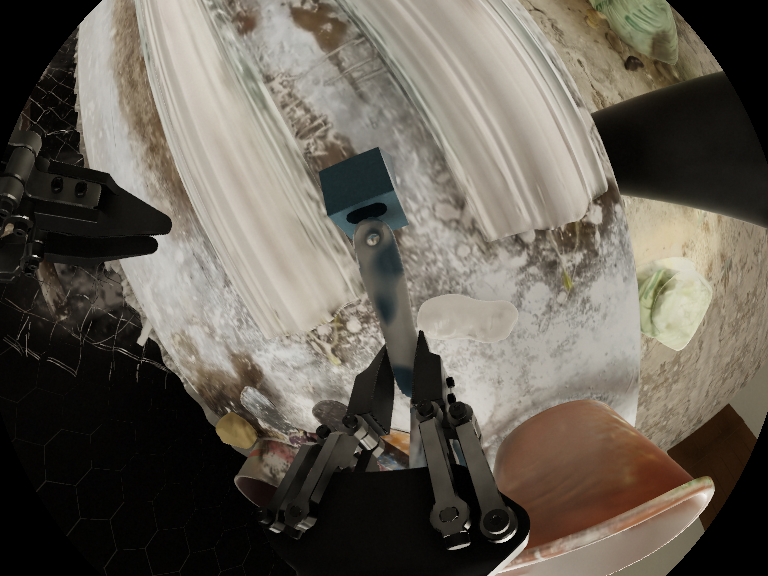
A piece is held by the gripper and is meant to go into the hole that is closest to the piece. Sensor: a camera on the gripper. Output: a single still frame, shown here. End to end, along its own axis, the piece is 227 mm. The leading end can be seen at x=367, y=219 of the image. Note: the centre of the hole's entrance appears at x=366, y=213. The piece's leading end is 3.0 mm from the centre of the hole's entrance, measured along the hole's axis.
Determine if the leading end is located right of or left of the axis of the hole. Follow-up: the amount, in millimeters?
left, 0.5 mm
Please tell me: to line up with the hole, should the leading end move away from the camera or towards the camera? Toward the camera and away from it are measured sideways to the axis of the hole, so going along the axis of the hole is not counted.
towards
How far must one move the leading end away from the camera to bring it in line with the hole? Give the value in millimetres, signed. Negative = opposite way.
-2.2
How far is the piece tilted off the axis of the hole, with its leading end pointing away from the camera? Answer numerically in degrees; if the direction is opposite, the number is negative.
-4.2
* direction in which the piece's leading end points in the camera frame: [-0.28, -0.94, 0.18]
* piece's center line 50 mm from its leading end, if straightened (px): x=389, y=296
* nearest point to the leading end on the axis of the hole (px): x=367, y=217
